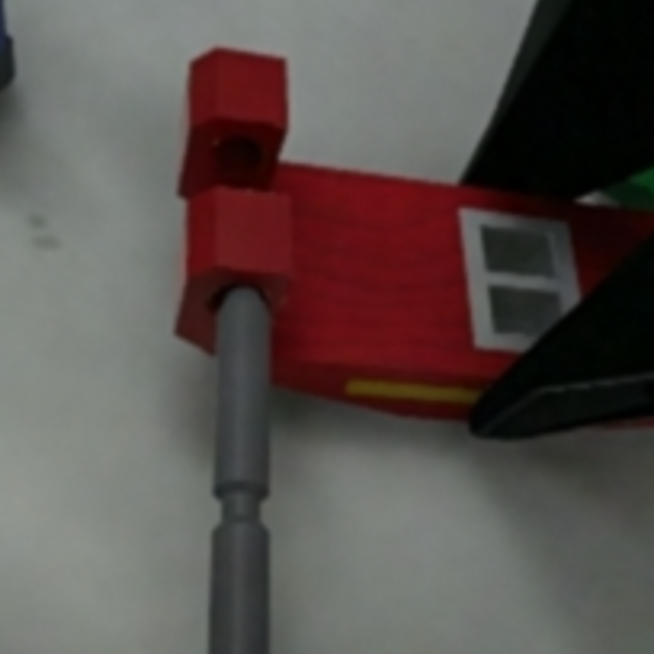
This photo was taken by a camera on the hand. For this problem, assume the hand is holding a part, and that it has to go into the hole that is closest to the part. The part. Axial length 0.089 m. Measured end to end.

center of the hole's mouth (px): (237, 157)
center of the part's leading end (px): (243, 296)
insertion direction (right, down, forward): [-0.03, -0.93, 0.36]
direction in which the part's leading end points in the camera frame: [-0.02, -0.88, 0.47]
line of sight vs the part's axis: 51.4 deg
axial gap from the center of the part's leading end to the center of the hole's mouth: 29.7 mm
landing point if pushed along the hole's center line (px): (242, 143)

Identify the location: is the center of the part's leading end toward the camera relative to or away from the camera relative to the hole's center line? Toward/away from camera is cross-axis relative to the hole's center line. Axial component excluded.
toward

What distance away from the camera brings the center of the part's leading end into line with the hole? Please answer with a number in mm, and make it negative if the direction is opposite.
3.5

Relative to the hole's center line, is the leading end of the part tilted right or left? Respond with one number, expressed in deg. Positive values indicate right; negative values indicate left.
1.1

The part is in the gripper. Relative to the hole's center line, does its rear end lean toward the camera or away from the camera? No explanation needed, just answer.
toward
